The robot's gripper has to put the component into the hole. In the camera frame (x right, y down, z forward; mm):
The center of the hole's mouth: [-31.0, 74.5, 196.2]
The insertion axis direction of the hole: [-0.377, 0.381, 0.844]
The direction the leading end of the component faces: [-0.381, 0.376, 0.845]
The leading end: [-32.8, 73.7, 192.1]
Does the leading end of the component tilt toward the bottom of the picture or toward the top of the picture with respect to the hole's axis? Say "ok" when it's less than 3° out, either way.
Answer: ok
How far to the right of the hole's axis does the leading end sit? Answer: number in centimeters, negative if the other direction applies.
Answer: -0.31
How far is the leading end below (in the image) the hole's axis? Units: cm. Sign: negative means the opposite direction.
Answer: 0.10
